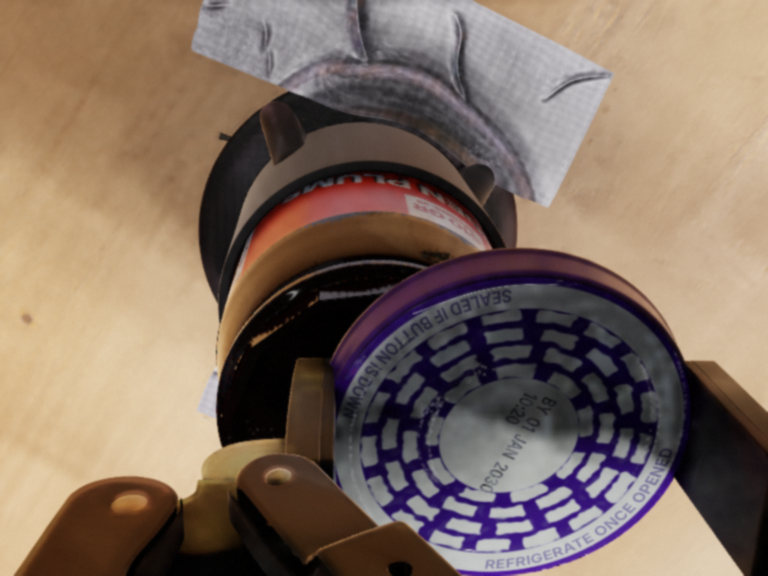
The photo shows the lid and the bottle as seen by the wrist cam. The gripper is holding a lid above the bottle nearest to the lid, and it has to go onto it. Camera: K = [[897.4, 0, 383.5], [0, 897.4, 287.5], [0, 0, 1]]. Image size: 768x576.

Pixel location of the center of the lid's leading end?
[501, 411]
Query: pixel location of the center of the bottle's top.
[378, 437]
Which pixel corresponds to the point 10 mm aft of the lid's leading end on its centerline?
[511, 444]
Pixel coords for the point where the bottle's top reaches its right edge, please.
[532, 405]
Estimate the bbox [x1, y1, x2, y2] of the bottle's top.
[222, 292, 530, 565]
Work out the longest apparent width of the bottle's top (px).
308 px
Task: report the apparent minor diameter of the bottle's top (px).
271 px
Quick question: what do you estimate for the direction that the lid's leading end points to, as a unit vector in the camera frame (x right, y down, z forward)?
[-0.06, -0.46, 0.89]
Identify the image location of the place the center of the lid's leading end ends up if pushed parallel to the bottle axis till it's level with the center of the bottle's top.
[496, 396]
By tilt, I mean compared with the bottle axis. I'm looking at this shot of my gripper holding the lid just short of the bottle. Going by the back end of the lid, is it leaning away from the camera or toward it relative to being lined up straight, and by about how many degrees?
Away from the camera, 7.3°
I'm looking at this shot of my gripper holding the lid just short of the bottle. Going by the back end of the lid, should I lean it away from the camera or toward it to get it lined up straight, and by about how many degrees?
Toward the camera, 7.3°
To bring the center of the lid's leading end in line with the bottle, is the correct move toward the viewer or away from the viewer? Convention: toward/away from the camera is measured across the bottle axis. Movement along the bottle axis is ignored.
away
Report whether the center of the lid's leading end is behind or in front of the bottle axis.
in front
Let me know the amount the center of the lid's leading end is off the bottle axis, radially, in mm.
24.0 mm
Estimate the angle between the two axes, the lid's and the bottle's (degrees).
7.3 degrees
